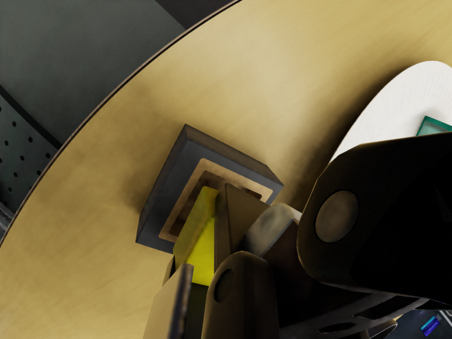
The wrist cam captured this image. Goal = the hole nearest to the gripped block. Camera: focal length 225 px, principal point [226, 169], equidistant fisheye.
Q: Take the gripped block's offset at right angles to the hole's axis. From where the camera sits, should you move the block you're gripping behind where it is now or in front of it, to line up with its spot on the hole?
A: In front
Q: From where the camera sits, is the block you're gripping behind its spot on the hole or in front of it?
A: Behind
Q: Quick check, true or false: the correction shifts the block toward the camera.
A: True
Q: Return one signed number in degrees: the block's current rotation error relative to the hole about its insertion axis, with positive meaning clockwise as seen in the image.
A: -5
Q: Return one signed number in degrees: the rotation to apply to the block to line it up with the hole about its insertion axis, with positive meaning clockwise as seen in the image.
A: 5
